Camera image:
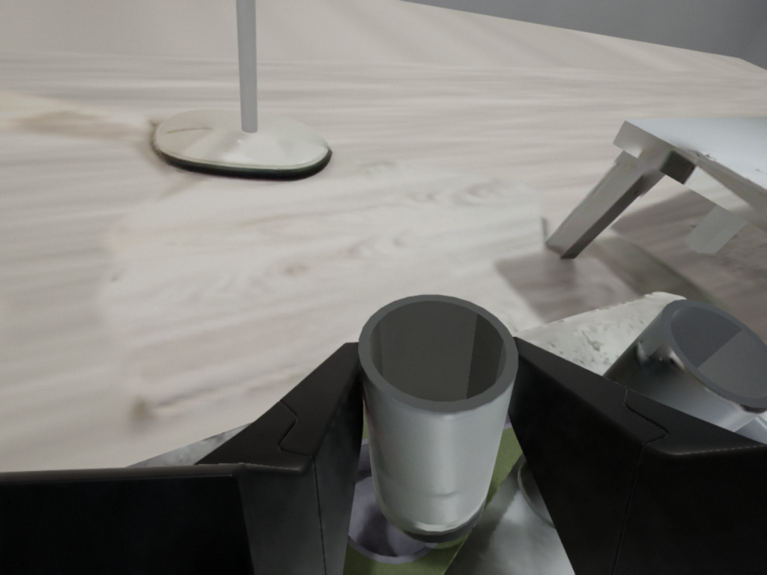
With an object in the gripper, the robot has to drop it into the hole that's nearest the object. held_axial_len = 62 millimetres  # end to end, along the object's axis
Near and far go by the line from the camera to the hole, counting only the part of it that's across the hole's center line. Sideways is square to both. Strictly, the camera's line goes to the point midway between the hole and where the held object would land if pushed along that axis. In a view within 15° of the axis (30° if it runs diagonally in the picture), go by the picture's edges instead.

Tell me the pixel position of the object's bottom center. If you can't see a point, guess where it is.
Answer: (428, 484)

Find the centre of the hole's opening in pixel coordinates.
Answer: (388, 493)

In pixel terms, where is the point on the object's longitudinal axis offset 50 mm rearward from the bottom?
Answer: (434, 381)

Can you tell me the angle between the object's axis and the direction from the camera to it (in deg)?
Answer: 26.1°

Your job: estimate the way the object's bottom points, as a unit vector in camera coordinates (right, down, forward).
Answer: [0.04, 0.76, 0.65]

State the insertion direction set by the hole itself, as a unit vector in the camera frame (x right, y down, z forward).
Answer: [-0.17, 0.73, 0.66]

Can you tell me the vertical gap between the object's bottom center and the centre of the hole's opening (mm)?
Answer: 8.1 mm

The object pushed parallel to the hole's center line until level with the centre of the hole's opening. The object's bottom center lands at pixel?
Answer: (422, 495)

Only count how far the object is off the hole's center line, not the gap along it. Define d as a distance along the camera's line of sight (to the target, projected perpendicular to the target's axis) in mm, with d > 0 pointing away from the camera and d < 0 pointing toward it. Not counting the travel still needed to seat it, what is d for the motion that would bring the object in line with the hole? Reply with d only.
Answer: -5.4

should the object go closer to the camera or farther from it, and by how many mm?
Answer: closer to the camera, 5.4 mm

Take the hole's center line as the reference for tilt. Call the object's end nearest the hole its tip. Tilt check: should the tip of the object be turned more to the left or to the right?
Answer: left
